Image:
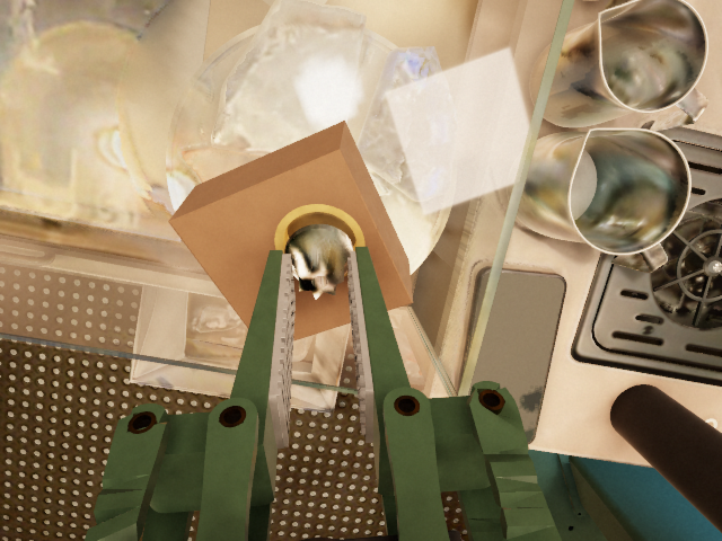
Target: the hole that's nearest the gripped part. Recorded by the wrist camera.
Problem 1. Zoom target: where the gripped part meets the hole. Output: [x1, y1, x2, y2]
[230, 170, 370, 310]
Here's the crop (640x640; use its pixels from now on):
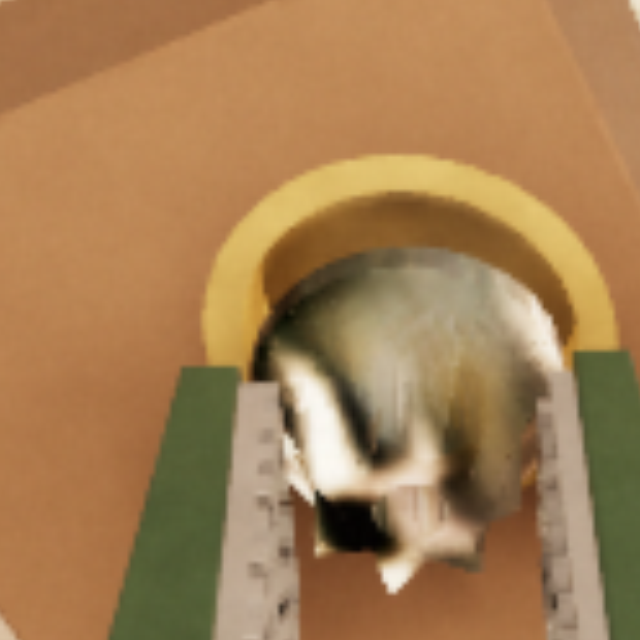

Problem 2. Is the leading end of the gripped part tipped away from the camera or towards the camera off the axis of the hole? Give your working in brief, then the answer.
Leading end at [407, 377]
10 mm back along its center line: [409, 450]
If it were straight, that would be at [395, 442]
The difference has a component of 5.5 px away from the camera
At about 9.99 px/mm, that's 5.5 / 9.99 = 0.6 mm
Its rear end leans asin(0.6 / 10) = 3° that way, so its leading end points towards the camera
Answer: Towards

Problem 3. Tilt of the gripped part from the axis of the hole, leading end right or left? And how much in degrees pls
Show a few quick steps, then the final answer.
Leading end at [407, 377]
10 mm back along its center line: [409, 450]
If it were straight, that would be at [395, 442]
The difference has a component of 15.2 px right
At about 12.17 px/mm, that's 15.2 / 12.17 = 1.2 mm
Its rear end leans asin(1.2 / 10) = 7° that way, so its leading end points left
Answer: Left, 7 degrees

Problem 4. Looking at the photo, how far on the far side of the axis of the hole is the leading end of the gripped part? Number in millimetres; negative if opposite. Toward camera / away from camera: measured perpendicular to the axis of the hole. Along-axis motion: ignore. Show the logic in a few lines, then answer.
Leading end at [407, 377], hole at [410, 342]
Gap along the axis ≈ 3.2 mm
Pushed straight in, it lands at [411, 358]
Its miss has a component of 15.8 px away from the camera
Scale that way ≈ 9.73 px/mm
Offset = 15.8 / 9.73 = 1.6 mm
Answer: 1.6

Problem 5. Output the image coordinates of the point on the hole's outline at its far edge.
[384, 477]

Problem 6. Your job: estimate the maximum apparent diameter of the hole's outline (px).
339 px

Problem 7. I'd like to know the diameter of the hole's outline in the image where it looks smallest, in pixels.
286 px

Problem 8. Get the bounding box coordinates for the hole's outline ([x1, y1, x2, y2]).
[241, 192, 577, 480]

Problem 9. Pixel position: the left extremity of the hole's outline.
[242, 309]

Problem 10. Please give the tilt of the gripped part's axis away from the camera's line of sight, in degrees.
37 degrees

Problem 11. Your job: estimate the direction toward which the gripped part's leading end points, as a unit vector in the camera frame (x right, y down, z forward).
[-0.08, -0.62, 0.78]
